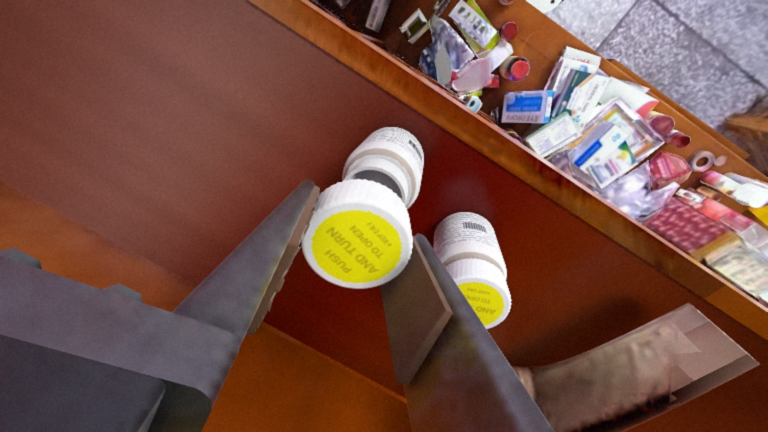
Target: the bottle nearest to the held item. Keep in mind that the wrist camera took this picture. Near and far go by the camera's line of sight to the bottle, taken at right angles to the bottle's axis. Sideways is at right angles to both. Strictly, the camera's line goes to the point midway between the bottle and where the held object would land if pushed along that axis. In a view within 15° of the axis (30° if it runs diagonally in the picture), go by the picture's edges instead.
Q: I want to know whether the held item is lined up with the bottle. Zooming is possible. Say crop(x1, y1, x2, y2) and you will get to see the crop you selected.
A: crop(250, 100, 450, 300)
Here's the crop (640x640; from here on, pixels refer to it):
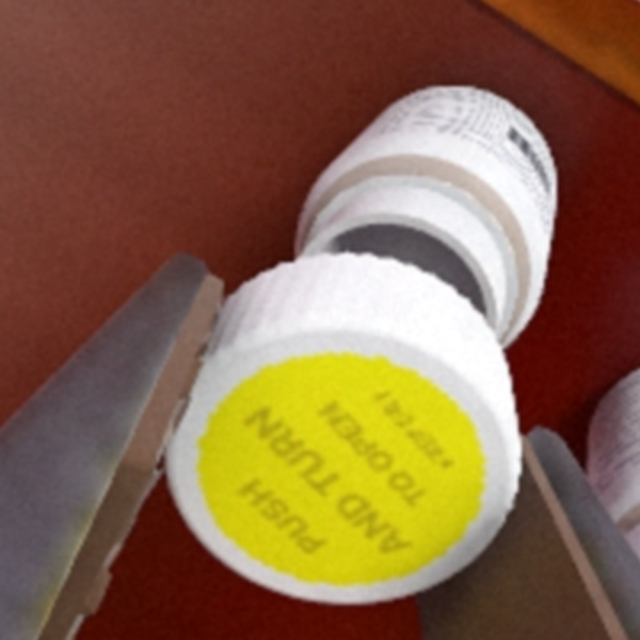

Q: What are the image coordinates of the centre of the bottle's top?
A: (390, 316)

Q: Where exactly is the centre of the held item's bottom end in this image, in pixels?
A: (351, 400)

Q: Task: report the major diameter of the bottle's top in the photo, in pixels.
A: 217

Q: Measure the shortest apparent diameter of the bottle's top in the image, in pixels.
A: 192

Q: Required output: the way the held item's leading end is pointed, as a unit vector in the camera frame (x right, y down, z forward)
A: [-0.01, -0.51, 0.86]

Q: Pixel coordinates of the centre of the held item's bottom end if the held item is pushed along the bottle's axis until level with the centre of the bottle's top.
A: (397, 307)

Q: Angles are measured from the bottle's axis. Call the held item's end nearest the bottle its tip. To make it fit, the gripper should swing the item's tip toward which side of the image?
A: Right

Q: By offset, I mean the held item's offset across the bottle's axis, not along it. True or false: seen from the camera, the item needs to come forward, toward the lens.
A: False

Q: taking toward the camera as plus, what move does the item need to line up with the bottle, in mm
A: -1.9 mm
